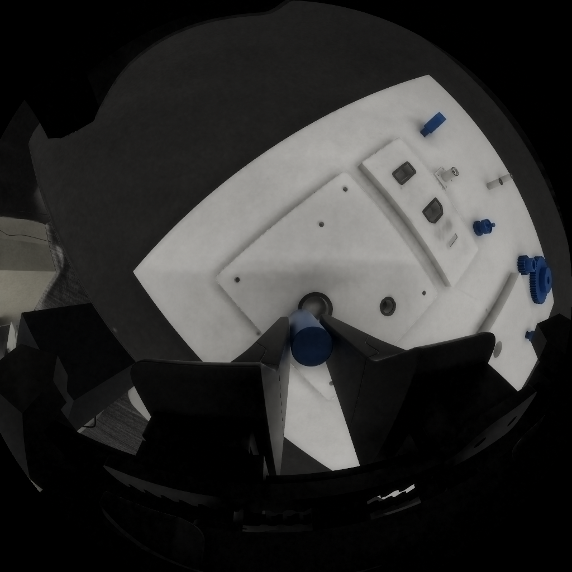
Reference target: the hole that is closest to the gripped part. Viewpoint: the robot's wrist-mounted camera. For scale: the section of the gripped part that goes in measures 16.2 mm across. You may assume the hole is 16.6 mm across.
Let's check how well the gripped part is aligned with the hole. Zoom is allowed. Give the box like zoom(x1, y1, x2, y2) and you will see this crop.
zoom(230, 270, 340, 380)
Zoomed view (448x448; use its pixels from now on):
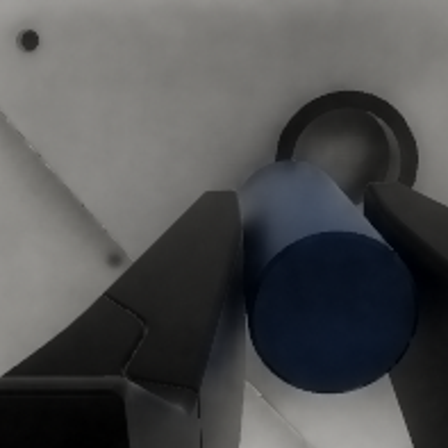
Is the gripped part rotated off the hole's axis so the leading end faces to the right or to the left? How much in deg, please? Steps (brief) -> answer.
Leading end at (288, 213)
50 mm back along its center line: (341, 316)
If it were straight, that would be at (350, 314)
The difference has a component of 9.1 px to the left
At about 10.64 px/mm, that's 9.1 / 10.64 = 0.9 mm
Its tail end leans asin(0.9 / 50) = 1° that way, so its leading end points to the right
=> 1° right
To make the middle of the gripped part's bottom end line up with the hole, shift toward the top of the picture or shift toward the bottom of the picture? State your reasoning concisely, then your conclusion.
Leading end at (288, 213), hole at (347, 164)
Gap along the axis ≈ 1.6 mm
Pushed straight in, it lands at (287, 211)
Its miss has a component of 46.5 px toward the bottom of the picture
Scale that way ≈ 6.64 px/mm
Offset = 46.5 / 6.64 = 7.0 mm
=> up
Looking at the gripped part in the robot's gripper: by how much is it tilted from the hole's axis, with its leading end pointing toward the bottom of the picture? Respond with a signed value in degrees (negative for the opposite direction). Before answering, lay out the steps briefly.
Leading end at (288, 213)
50 mm back along its center line: (341, 316)
If it were straight, that would be at (350, 314)
The difference has a component of 1.6 px toward the bottom of the picture
At about 10.21 px/mm, that's 1.6 / 10.21 = 0.2 mm
Its tail end leans asin(0.2 / 50) = 0° that way
=> 0
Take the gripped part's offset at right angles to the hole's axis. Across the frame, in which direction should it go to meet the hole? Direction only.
right
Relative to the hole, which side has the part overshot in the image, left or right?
Left
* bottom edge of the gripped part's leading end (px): (288, 266)
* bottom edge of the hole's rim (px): (346, 219)
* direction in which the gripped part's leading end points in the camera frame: [-0.03, -0.03, 1.00]
